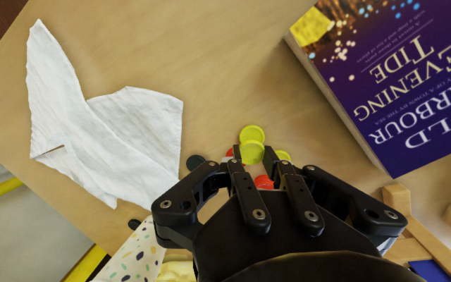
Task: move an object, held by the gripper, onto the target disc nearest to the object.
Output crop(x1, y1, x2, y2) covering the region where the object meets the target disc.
crop(200, 110, 300, 210)
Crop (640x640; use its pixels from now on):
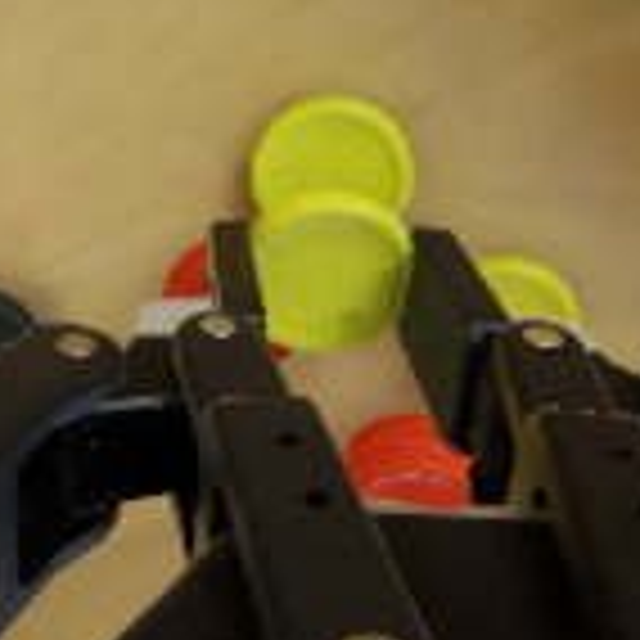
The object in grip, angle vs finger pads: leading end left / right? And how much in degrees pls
Hard to tell from this view: probably between 17 degrees left and 16 degrees right. A closer look or another angle would help.
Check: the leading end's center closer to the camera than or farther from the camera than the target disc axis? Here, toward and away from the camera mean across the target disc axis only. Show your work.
Leading end at (322, 265), target disc at (330, 180)
Gap along the axis ≈ 22.4 mm
Pushed straight on, it lands at (322, 211)
Its miss has a component of 30.8 px farther from the camera
Scale that way ≈ 4.58 px/mm
Offset = 30.8 / 4.58 = 6.7 mm
Final answer: Farther
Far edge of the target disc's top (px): (331, 252)
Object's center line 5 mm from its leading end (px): (326, 281)
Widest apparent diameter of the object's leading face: 179 px
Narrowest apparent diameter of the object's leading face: 145 px
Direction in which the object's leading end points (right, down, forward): [0.02, -0.51, 0.86]
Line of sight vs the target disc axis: 24 degrees
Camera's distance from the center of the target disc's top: 19.2 cm
